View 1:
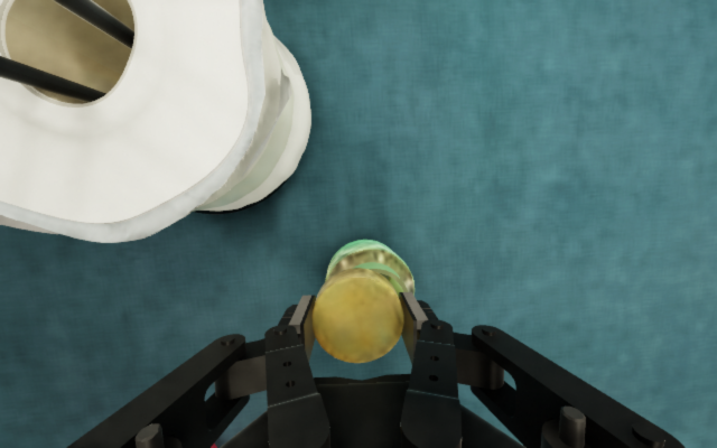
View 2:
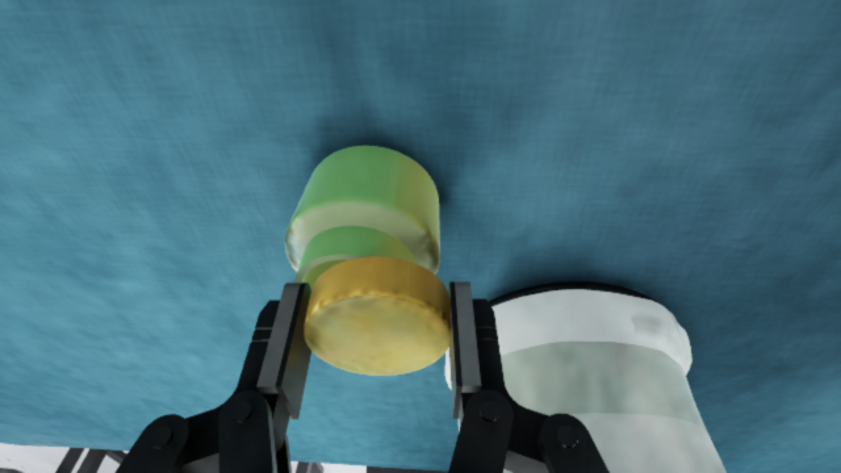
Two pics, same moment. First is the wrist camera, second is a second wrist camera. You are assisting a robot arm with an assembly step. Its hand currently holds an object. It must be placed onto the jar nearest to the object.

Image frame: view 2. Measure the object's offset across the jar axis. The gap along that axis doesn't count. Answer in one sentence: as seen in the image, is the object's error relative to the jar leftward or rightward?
Its error is rightward.

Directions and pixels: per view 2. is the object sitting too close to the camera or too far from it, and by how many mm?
too close to the camera, 2.3 mm

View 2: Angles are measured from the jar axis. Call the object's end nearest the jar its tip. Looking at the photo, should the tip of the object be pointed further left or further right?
It should be pointed further right.

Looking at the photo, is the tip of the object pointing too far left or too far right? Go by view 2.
It's pointing too far left.
